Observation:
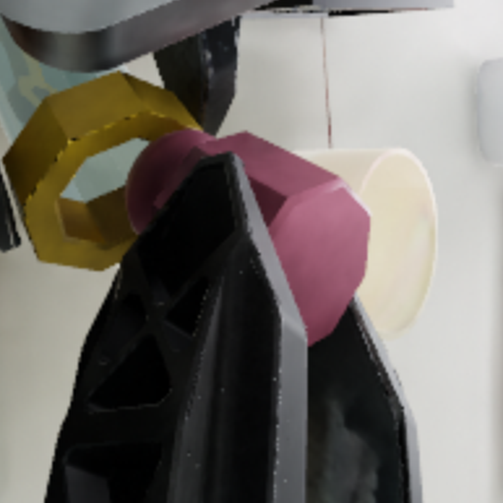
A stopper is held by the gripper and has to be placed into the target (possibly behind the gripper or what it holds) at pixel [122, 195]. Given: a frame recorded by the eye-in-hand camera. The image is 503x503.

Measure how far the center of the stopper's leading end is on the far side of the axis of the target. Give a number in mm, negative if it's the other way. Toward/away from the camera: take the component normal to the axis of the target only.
-0.4
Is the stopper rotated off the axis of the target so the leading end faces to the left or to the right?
Left
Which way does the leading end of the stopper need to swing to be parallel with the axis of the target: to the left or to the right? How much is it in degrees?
Right, 15°
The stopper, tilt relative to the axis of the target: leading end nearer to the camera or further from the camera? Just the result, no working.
Further
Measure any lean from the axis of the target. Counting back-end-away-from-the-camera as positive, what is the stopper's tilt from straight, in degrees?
-8 degrees
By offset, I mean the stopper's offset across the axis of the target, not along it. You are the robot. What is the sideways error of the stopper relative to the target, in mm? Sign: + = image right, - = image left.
+8.3 mm
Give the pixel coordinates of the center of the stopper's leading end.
(166, 179)
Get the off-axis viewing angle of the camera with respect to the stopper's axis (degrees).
43°
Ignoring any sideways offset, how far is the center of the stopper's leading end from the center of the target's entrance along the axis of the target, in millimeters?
3.1 mm
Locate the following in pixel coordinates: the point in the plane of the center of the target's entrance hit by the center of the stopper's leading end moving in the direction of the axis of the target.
(160, 169)
